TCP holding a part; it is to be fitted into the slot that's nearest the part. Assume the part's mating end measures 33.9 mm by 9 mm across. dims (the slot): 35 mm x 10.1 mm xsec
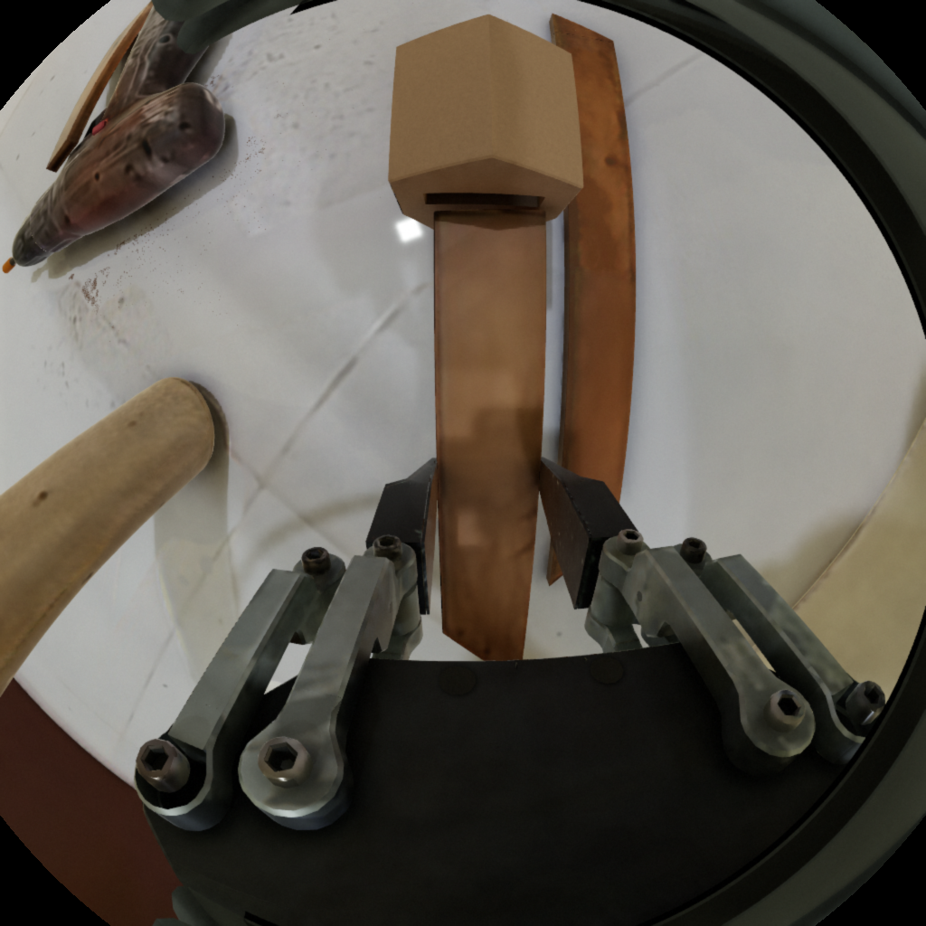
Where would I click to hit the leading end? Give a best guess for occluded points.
(489, 211)

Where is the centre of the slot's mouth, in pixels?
(483, 199)

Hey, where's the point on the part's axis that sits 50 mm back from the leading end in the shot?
(490, 366)

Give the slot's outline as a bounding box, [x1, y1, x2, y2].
[422, 193, 545, 207]

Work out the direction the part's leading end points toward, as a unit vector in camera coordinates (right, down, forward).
[-0.01, -0.95, -0.32]

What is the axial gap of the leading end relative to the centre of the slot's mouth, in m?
0.002 m

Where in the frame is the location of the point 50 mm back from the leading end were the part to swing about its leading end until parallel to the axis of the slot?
(489, 366)

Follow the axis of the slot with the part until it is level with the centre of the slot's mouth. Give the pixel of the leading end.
(489, 205)

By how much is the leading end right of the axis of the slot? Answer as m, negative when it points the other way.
+0.002

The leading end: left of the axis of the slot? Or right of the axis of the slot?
right

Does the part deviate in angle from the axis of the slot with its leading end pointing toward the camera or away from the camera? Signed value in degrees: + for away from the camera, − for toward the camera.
-1

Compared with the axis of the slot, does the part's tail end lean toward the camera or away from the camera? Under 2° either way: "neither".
neither

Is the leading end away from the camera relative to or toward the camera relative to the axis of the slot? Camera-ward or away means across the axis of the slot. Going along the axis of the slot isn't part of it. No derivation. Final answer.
away

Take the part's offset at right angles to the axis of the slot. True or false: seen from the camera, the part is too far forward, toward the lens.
False

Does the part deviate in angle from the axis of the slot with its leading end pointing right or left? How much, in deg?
0°
